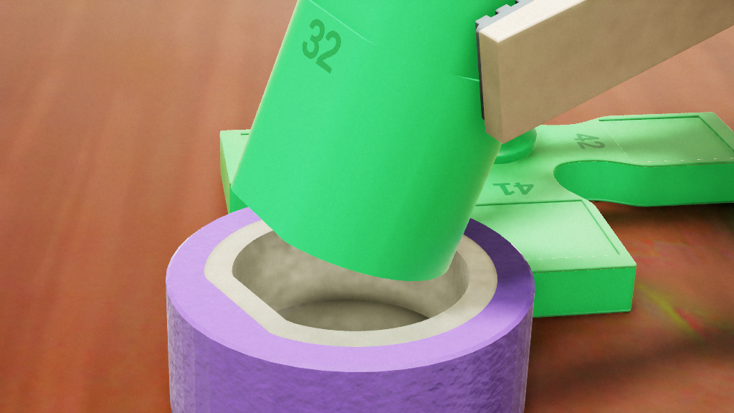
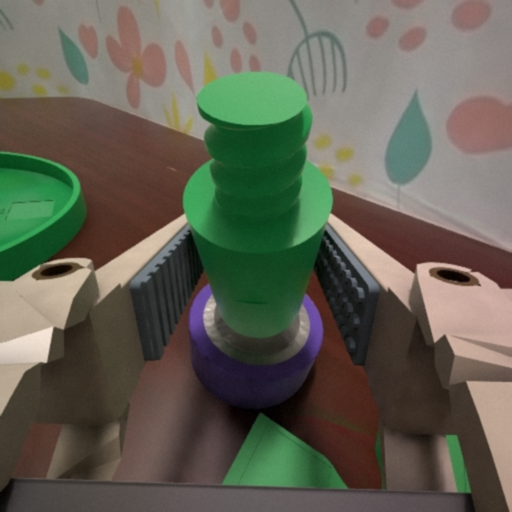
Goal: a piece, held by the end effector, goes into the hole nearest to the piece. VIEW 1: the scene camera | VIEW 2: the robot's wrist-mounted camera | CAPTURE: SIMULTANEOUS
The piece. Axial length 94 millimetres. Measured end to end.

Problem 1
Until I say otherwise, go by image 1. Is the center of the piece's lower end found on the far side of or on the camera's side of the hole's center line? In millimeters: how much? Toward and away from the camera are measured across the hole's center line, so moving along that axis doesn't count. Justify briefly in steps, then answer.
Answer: Image 1: leading end at (341, 221), hole at (350, 270)
Image 2: leading end at (258, 295), hole at (257, 315)
Let g be the gap along the axis, d the offset away from image 1's camera, and s the offset to the right in image 1
s ≈ -1.9 mm
In image 1 it looks 8.7 mm out along the axis: 0.88 g + 0.47 d = 8.7
In image 2 it looks -1.2 mm across the axis (right is positive): 0.86 d - 0.5 s = -1.2
Solving: g = 11.2 mm, d = -2.5 mm
Answer: 2.5 mm to the camera's side
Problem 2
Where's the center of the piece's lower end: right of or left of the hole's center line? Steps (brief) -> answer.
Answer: Leading end at (341, 221), hole at (350, 270)
Gap along the axis ≈ 11.3 mm
Pushed straight in, it lands at (340, 276)
Its miss has a component of 10.5 px left
Scale that way ≈ 5.42 px/mm
Offset = 10.5 / 5.42 = 1.9 mm
Answer: left
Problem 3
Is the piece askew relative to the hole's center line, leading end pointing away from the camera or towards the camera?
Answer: towards
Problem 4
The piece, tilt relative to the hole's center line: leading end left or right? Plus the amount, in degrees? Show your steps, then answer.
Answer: Leading end at (341, 221)
30 mm back along its center line: (401, 70)
If it were straight, that would be at (345, 64)
The difference has a component of 56.8 px right
At about 5.8 px/mm, that's 56.8 / 5.8 = 9.8 mm
Its top leans asin(9.8 / 30) = 19° that way, so its leading end points left
Answer: 19° left
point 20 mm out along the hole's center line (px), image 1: (353, 172)
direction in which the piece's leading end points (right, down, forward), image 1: [-0.35, 0.88, 0.32]
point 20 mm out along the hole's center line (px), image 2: (263, 287)
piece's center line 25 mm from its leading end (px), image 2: (258, 268)
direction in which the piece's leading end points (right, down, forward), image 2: [0.02, 0.56, 0.83]
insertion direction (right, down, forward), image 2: [-0.13, 0.78, 0.61]
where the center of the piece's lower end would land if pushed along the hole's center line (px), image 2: (255, 310)
